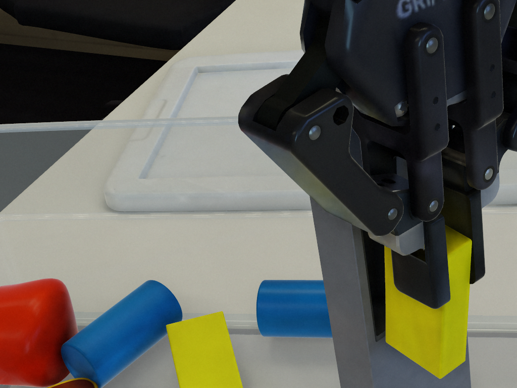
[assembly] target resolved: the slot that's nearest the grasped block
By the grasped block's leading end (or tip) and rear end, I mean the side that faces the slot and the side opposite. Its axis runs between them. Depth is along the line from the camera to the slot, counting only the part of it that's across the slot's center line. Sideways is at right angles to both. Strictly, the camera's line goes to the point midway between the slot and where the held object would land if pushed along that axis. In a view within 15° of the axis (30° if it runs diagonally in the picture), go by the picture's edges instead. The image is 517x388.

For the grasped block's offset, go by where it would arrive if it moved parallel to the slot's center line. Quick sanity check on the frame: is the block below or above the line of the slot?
Below
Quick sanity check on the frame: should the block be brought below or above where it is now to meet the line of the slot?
Above
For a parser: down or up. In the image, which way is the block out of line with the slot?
down
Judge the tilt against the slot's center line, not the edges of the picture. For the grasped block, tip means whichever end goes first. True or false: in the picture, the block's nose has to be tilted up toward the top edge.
False
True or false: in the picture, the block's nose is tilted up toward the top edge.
True
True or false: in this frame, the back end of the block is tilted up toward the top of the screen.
False
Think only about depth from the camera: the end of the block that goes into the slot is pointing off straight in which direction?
Toward the camera
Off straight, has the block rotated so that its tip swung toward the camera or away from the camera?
Toward the camera
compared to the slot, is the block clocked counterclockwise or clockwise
clockwise
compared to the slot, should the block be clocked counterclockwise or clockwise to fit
counterclockwise
